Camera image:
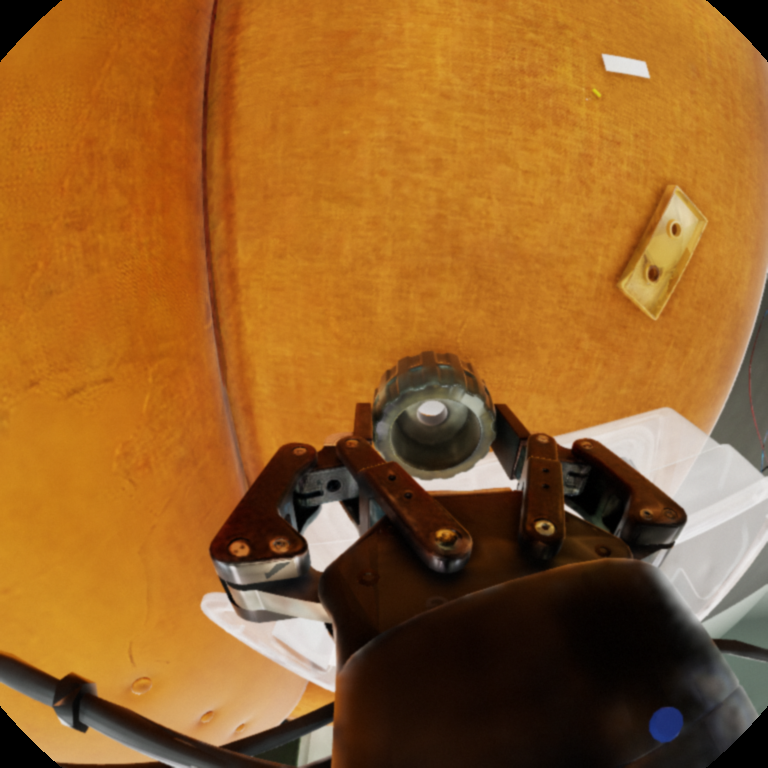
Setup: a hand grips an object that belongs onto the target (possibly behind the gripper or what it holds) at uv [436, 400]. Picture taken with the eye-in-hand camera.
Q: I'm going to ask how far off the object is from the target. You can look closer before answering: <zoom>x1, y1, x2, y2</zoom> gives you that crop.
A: <zoom>320, 300, 520, 500</zoom>
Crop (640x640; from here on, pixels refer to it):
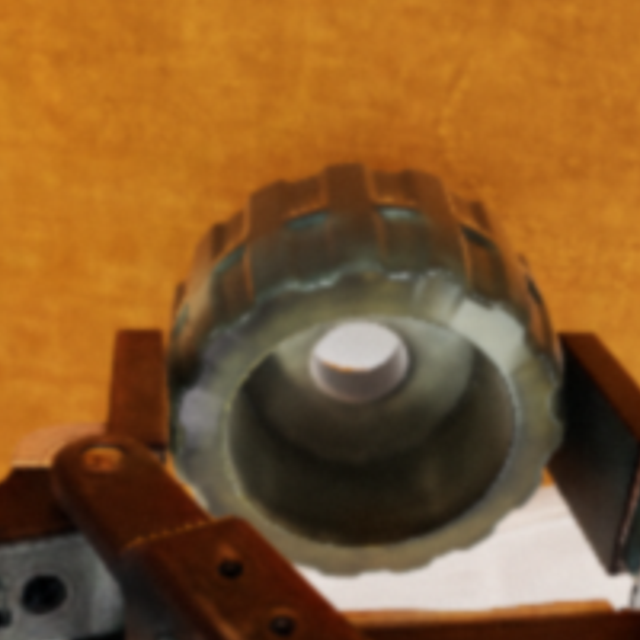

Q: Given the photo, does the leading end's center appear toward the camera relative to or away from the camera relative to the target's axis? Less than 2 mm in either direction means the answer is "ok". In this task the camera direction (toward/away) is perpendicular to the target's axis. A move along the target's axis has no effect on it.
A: toward

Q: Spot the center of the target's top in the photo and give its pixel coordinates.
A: (371, 320)

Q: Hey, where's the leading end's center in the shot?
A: (354, 330)

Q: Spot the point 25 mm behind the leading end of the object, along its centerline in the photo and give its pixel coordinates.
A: (367, 421)

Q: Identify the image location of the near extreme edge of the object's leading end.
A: (324, 162)

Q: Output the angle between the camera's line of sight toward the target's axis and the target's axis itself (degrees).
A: 32.1 deg

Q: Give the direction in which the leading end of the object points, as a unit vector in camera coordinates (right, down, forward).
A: [0.04, -0.48, 0.87]

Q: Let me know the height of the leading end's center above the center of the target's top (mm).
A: 6.3 mm

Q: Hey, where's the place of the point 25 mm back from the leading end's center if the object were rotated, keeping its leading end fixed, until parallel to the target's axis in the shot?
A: (369, 421)

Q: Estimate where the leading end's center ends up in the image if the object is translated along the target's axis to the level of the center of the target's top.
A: (351, 310)
